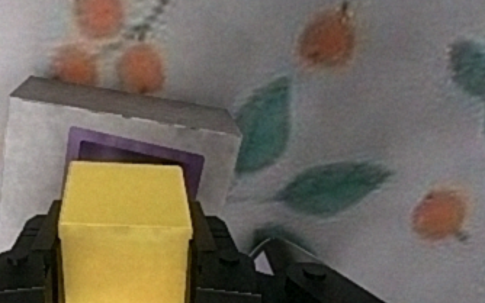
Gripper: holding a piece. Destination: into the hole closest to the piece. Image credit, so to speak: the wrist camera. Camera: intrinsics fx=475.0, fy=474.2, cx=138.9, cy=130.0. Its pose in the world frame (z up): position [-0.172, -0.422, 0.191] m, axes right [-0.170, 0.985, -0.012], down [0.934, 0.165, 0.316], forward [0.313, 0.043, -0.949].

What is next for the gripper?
Swing the piece's tail end 6° toward the viewer, pivoting on its leading end. Turn it 10° clockwise, as seen from its tail end. Move the piece 4 mm away from the viewer. Then slide it straight in.
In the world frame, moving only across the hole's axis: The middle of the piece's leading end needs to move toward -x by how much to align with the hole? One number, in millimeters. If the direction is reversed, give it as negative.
-4
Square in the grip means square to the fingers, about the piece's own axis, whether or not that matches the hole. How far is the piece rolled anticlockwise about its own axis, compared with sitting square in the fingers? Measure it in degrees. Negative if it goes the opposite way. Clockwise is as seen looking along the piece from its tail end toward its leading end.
1
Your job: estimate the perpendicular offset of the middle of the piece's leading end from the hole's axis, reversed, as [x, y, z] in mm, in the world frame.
[3.8, 0.3, 0.0]
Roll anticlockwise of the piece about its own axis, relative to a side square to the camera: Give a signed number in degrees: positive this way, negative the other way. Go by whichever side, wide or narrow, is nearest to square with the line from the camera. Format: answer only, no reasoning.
2
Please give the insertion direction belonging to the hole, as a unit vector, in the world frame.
[0.00, 0.00, -1.00]
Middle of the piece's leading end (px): [127, 209]
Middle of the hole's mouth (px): [127, 202]
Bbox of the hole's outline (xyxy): [65, 140, 193, 259]
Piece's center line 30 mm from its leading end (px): [125, 269]
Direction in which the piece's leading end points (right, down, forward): [-0.01, -0.42, 0.91]
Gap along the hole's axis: 13 mm
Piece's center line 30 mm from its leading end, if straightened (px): [123, 260]
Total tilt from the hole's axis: 6°
